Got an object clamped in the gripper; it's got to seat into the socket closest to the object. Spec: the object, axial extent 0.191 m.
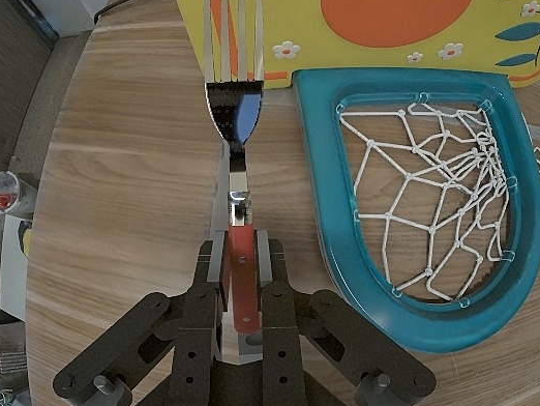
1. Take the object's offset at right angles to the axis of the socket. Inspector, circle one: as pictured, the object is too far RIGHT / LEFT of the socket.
Left
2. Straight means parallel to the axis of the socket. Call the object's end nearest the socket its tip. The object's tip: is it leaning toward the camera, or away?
away
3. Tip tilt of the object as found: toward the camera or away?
As found, the tip is tilted 5° away from the camera.
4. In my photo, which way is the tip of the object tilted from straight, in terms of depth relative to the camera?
Away from the camera
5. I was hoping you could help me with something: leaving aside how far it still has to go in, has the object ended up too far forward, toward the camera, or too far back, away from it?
forward
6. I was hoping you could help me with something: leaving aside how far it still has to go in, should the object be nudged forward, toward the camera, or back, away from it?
back
